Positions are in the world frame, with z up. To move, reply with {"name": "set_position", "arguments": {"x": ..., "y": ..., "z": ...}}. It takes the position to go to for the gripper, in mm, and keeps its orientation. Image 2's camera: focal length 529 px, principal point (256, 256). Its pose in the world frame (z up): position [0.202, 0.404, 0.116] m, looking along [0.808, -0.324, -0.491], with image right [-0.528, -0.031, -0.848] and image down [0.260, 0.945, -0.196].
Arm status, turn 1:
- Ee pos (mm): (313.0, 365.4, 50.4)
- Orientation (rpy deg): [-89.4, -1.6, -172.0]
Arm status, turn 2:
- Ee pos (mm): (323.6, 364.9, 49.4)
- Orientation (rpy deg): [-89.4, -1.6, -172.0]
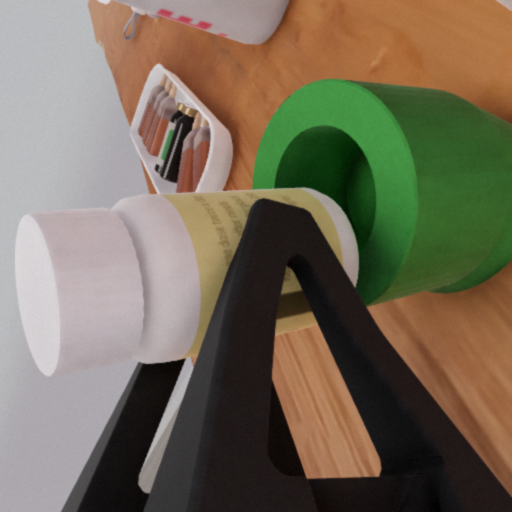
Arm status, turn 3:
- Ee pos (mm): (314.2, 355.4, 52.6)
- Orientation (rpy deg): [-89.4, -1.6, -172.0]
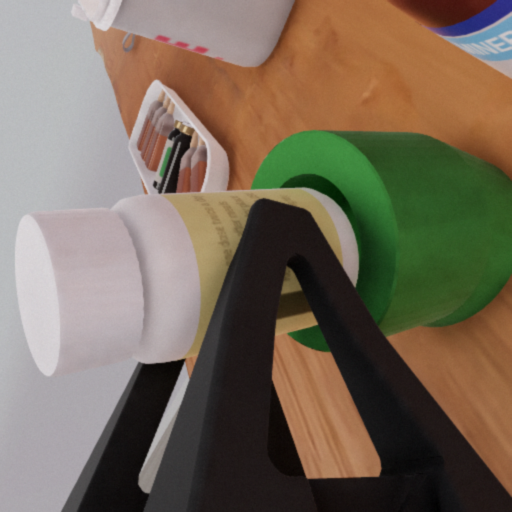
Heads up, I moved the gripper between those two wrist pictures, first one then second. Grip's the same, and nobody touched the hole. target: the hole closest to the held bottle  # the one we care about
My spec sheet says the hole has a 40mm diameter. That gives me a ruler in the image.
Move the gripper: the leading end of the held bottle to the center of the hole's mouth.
{"name": "set_position", "arguments": {"x": 316.9, "y": 351.2, "z": 52.6}}
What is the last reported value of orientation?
[-89.4, -1.6, -172.0]
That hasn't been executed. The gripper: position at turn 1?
(313.0, 365.4, 50.4)
